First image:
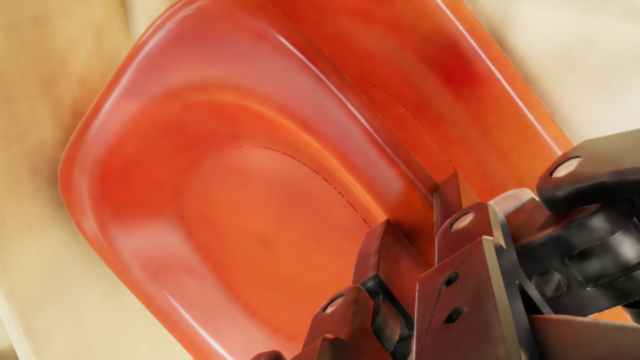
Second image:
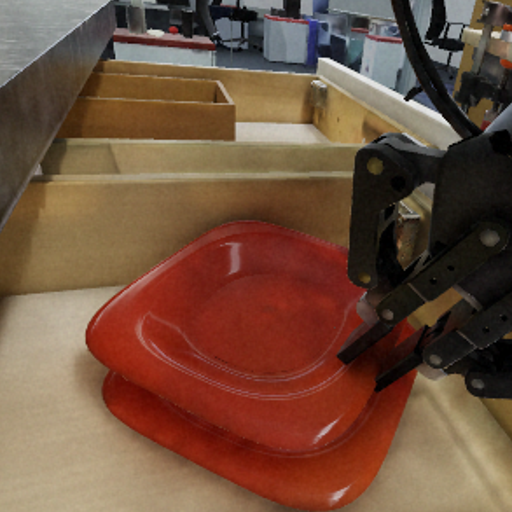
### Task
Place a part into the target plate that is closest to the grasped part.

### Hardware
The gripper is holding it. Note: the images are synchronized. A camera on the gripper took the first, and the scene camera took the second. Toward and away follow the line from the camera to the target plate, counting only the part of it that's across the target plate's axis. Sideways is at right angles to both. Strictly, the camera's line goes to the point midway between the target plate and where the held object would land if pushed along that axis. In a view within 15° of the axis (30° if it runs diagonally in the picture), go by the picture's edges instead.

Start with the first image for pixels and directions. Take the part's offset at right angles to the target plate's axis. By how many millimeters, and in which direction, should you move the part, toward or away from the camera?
10.2 mm toward the camera

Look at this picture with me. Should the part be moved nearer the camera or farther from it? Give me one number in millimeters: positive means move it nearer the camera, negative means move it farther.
+10.2 mm

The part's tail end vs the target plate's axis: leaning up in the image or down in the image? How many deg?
down, 4°

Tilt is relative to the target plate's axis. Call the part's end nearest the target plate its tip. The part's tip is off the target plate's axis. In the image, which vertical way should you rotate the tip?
Down
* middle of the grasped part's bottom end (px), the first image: (284, 251)
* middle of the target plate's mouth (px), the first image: (335, 209)
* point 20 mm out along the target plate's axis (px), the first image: (303, 241)
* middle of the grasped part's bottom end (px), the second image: (267, 318)
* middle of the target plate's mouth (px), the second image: (280, 350)
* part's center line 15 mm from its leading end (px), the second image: (267, 299)
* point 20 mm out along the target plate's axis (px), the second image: (282, 325)
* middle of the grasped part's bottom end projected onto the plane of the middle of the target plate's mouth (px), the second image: (266, 344)
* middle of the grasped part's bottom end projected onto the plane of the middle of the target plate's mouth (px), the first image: (317, 219)

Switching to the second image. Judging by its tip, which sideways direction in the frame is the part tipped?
Right

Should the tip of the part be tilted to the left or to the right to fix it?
The tip should be tilted to the left.
